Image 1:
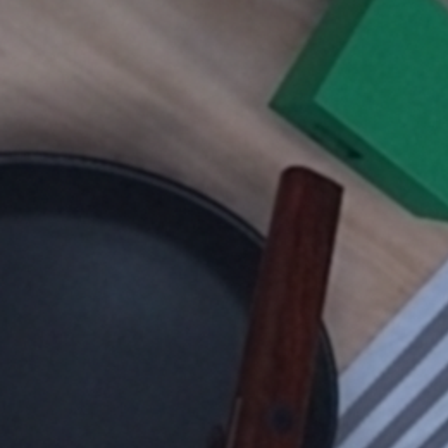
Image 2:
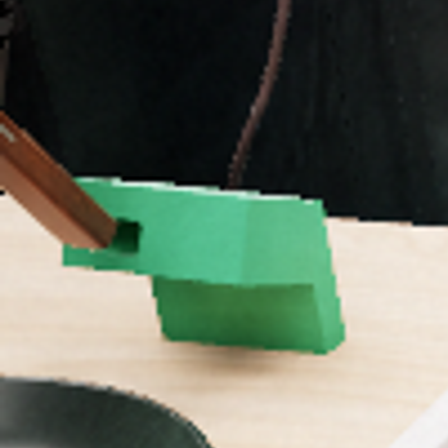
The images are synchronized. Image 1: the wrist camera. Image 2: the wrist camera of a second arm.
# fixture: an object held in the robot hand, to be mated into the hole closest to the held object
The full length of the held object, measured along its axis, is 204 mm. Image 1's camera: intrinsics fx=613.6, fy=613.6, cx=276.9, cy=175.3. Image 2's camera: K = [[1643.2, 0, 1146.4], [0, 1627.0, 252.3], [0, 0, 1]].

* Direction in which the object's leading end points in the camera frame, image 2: [-0.09, 0.45, 0.89]
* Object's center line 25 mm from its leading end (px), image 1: (295,263)
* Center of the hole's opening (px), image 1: (332,141)
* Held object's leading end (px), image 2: (87,234)
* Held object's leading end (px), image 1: (310,178)
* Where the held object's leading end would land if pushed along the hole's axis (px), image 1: (333,140)
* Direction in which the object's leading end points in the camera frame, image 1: [0.18, -0.82, 0.55]
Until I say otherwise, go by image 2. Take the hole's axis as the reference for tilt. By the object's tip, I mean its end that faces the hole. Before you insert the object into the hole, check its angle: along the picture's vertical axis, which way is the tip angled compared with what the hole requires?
Down
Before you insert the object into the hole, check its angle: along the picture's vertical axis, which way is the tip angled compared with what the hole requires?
Down
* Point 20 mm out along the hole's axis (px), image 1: (295,204)
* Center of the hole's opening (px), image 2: (114,236)
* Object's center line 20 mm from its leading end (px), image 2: (56,203)
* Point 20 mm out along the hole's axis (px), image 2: (69,235)
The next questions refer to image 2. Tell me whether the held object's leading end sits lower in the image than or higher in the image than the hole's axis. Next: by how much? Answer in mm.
0.5 mm higher
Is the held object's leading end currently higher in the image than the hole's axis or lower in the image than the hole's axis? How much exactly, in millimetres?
0.5 mm higher
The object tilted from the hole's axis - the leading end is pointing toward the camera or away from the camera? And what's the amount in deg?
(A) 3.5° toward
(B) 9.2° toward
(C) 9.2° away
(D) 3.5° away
C
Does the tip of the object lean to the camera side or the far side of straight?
It leans to the far side, by 9.2°.
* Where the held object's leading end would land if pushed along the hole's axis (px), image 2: (114,234)
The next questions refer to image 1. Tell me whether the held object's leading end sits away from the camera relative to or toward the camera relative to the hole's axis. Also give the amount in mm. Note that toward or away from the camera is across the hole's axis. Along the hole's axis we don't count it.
0.5 mm toward
